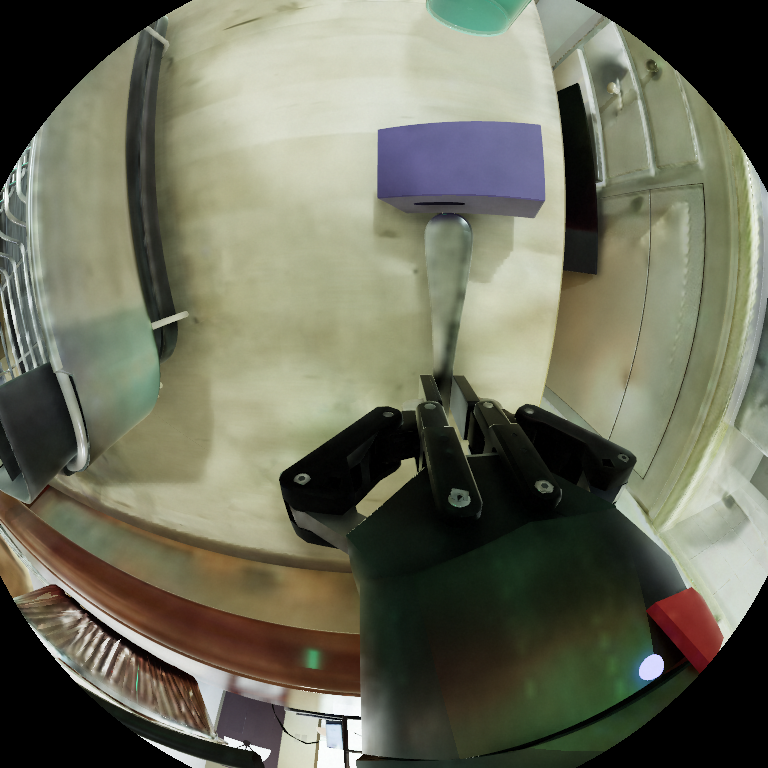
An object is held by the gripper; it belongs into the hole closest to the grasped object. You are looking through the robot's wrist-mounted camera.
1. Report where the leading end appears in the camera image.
[448, 212]
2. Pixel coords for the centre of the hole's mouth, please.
[439, 203]
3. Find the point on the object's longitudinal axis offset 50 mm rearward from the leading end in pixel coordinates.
[446, 307]
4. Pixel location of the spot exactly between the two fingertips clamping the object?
[441, 389]
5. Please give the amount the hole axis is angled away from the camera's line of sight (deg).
77°
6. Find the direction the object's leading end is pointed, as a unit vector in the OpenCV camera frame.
[-0.01, -0.91, -0.41]
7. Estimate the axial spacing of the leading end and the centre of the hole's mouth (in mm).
3.9 mm
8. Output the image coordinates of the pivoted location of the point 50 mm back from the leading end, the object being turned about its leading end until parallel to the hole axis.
[446, 307]
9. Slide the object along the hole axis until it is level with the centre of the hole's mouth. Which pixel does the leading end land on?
[448, 205]
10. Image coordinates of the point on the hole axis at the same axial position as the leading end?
[438, 210]
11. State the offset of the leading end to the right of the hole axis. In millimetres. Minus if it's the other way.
4.9
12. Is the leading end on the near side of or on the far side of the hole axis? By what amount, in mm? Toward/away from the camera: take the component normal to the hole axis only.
Can't tell exactly from this view: somewhere between 1.0 mm to the far side and 11.0 mm to the far side. A closer look or another angle would help.
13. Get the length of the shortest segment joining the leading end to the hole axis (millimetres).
6.4 mm
